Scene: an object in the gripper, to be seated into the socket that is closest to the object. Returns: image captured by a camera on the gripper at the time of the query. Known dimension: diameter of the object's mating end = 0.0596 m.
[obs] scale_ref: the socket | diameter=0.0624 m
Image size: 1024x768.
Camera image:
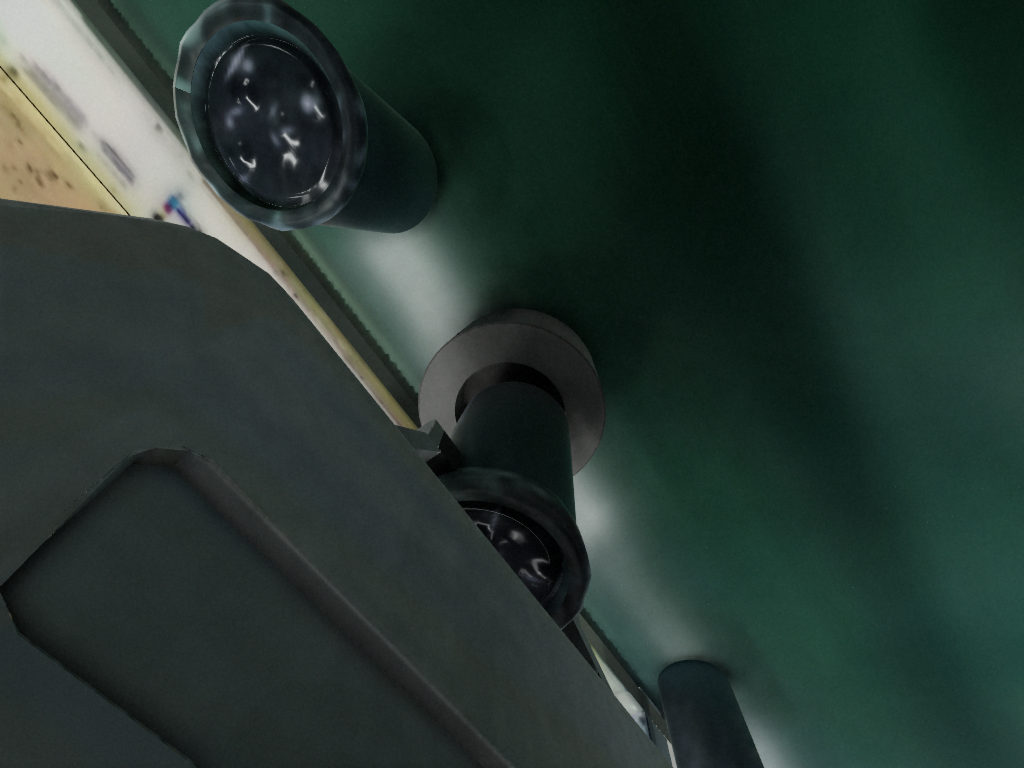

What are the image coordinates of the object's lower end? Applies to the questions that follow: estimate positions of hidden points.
[515, 430]
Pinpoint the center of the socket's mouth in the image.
[509, 415]
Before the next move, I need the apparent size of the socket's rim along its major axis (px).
111 px
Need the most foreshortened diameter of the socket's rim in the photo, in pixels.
100 px
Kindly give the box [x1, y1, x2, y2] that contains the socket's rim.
[454, 362, 565, 463]
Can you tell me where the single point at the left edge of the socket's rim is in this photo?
[455, 401]
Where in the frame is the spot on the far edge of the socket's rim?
[497, 462]
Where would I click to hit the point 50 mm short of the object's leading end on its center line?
[502, 484]
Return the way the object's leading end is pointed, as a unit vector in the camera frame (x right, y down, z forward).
[0.12, -0.34, 0.93]
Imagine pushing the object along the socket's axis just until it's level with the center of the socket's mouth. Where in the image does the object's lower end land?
[516, 426]
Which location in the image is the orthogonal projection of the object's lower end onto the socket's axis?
[508, 419]
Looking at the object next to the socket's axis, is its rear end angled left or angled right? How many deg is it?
0°
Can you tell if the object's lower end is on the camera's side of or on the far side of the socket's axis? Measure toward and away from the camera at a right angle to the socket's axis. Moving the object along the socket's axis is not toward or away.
far side
